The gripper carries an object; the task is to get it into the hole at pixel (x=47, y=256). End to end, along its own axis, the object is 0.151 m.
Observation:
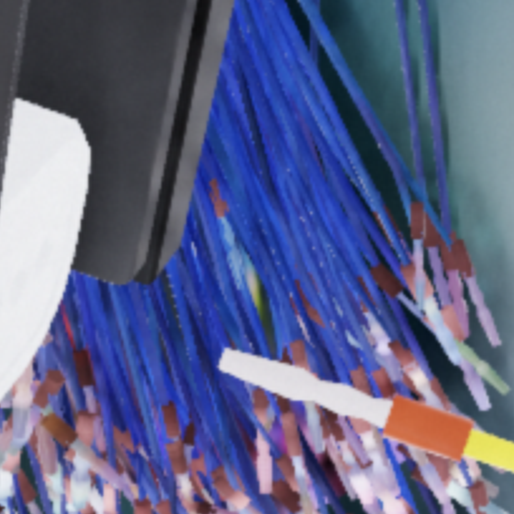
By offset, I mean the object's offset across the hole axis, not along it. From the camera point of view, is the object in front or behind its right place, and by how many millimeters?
Behind, 3.0 mm

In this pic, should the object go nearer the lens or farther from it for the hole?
Nearer

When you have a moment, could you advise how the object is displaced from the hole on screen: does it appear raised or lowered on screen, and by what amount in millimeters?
Lowered, 2.6 mm
